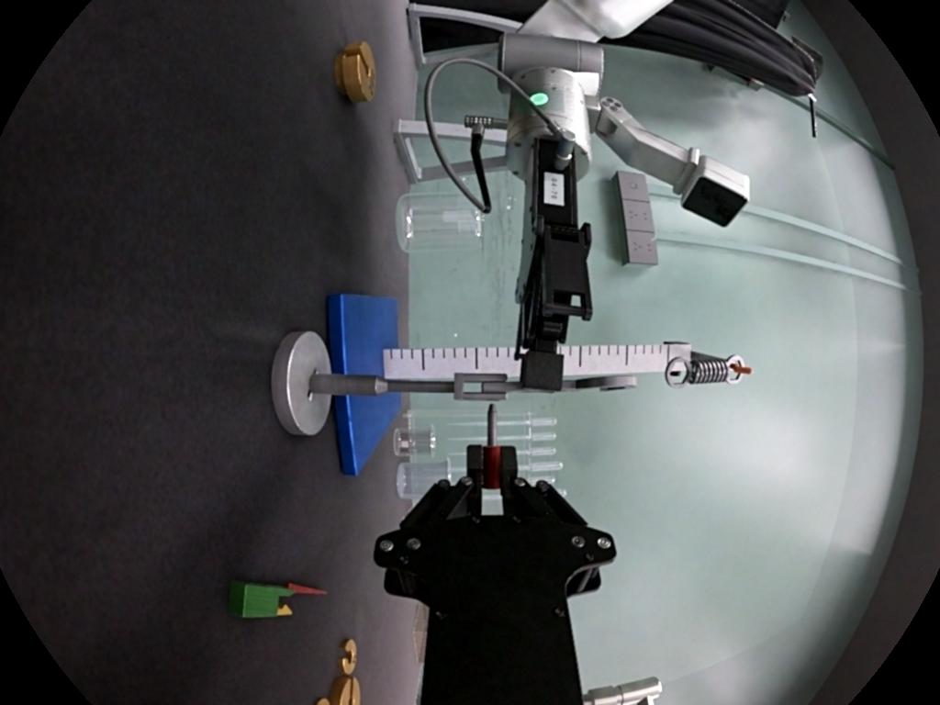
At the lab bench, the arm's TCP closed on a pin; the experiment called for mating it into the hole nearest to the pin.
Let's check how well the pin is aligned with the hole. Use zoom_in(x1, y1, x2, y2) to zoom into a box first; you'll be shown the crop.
zoom_in(440, 380, 540, 480)
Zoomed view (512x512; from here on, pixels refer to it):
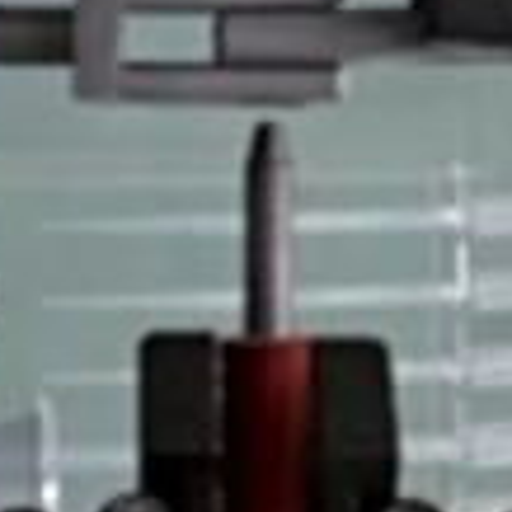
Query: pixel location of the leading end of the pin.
(268, 121)
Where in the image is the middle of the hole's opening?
(270, 103)
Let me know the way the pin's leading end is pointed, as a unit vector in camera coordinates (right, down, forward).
[0.01, -0.98, 0.19]
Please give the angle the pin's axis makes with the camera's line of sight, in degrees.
87.0
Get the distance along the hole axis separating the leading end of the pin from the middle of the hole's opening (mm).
1.5
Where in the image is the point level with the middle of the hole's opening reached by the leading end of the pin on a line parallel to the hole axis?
(268, 106)
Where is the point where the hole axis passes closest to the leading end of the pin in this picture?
(270, 118)
